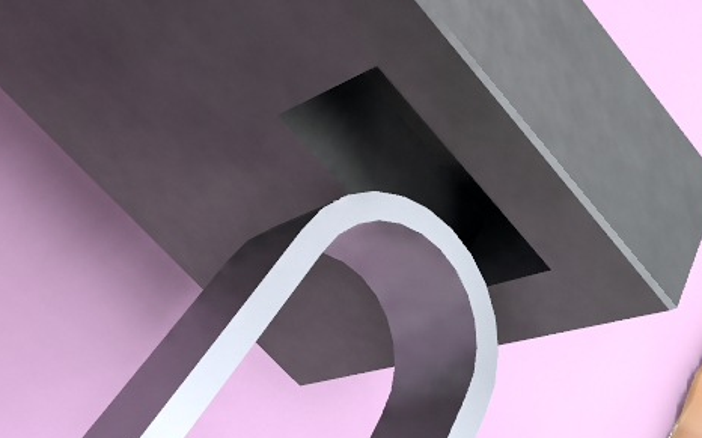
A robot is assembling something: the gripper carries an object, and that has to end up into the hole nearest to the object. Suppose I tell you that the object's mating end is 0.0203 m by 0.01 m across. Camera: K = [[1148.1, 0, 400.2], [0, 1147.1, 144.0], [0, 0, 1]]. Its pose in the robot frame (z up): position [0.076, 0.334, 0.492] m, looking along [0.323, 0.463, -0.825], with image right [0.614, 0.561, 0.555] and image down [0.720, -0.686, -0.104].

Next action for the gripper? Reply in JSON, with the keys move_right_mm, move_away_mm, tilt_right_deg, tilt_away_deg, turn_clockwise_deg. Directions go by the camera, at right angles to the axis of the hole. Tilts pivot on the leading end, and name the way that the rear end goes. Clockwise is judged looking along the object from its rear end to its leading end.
{"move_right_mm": -2.2, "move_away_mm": 2.8, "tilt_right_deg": 1, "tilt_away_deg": -1, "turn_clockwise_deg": 2}
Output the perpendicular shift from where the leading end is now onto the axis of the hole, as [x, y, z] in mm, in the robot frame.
[-0.6, -0.8, -3.4]
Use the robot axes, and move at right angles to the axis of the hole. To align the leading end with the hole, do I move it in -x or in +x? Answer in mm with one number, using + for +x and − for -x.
-0.6
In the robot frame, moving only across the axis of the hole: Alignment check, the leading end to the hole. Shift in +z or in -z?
-z
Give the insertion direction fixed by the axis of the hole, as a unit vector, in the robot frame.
[0.00, 0.97, -0.23]
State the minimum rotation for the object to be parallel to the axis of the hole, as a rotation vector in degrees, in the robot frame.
[-1, 0, 0]
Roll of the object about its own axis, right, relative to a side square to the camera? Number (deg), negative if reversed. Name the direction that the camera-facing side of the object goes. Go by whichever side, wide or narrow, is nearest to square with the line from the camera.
25
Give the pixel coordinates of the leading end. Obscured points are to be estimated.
x=411, y=244
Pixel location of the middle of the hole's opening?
x=413, y=191
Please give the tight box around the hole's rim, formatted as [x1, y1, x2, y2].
[277, 66, 551, 297]
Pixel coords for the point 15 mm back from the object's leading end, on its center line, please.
x=323, y=388
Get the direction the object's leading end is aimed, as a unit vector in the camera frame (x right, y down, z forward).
[0.43, -0.64, 0.63]
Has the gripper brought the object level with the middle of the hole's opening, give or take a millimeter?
No
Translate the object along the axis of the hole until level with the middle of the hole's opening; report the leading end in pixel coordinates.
x=445, y=187
